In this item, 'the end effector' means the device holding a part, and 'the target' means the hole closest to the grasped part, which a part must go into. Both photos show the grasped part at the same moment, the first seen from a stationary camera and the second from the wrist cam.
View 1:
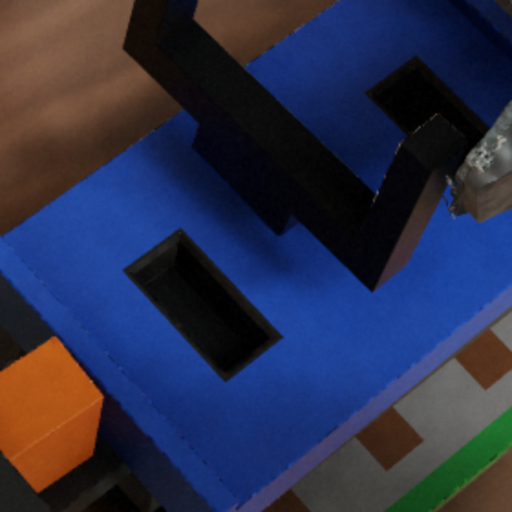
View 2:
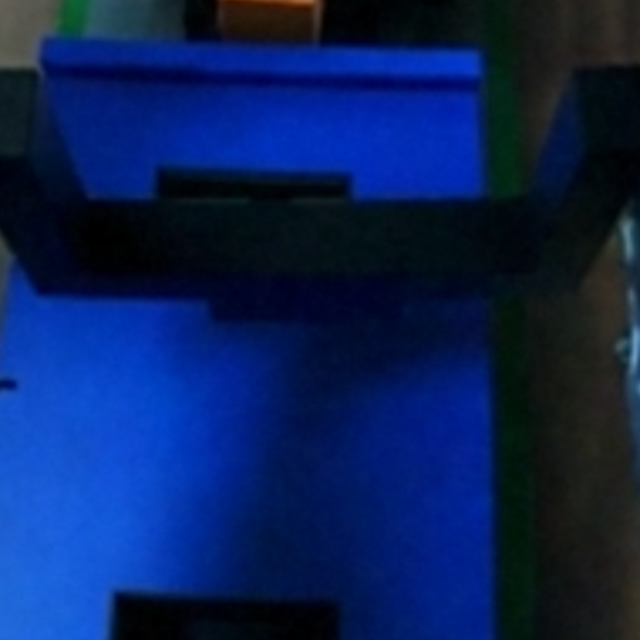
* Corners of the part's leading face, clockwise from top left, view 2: [216, 261], [397, 260], [399, 324], [214, 325]
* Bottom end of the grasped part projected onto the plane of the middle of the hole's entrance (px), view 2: [306, 329]
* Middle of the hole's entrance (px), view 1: [202, 303]
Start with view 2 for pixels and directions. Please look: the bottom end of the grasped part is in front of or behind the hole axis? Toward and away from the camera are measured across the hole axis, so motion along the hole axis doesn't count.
In front
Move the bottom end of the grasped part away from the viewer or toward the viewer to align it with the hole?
Away
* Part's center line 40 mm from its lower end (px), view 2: [305, 130]
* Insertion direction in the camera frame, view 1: [-0.14, 0.52, 0.85]
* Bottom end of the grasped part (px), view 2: [307, 293]
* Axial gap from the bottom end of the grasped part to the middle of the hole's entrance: 10.8 mm
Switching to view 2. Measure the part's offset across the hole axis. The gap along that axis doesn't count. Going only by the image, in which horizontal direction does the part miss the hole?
Rightward
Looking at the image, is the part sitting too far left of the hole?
No
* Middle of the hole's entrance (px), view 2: [250, 213]
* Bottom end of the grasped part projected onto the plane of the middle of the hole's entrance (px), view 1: [242, 218]
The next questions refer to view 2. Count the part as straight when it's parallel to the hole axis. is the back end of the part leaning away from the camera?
no
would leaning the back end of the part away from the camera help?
yes
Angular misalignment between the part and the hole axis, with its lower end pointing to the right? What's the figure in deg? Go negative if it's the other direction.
1
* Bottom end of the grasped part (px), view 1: [250, 185]
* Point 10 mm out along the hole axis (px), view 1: [210, 274]
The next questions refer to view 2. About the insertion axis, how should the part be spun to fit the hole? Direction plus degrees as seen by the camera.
CW 2°
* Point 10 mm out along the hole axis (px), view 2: [247, 174]
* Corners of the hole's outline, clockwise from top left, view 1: [132, 271], [180, 236], [273, 336], [225, 373]
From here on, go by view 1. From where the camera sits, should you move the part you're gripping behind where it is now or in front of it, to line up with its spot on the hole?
In front
